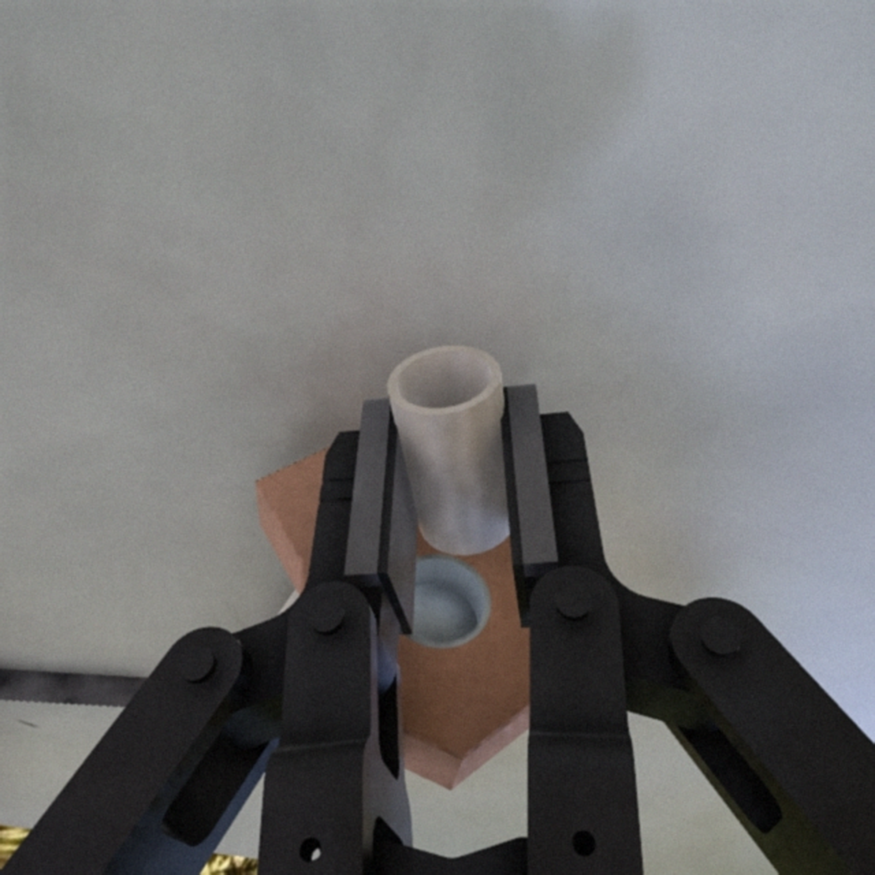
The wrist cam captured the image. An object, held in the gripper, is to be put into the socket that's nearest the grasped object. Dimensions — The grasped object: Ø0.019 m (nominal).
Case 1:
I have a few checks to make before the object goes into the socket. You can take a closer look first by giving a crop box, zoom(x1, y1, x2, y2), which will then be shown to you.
zoom(180, 270, 660, 750)
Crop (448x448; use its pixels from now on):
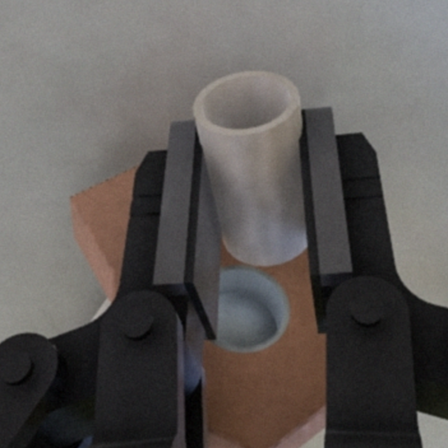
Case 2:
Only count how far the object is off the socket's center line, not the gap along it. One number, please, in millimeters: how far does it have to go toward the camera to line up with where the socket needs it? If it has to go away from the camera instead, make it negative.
+4.0 mm
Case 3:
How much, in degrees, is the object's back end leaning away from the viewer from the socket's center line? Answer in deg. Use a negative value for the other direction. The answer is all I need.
4
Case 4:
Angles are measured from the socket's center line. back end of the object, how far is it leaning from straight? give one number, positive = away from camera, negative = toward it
+4°
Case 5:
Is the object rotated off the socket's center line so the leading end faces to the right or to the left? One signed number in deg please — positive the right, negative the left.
16
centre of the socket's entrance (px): (241, 306)
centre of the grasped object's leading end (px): (267, 231)
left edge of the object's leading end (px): (223, 229)
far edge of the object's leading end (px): (275, 199)
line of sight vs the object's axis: 44°
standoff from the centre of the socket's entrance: 25.7 mm
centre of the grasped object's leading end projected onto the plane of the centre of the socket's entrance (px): (252, 294)
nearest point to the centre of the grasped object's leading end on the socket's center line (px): (255, 244)
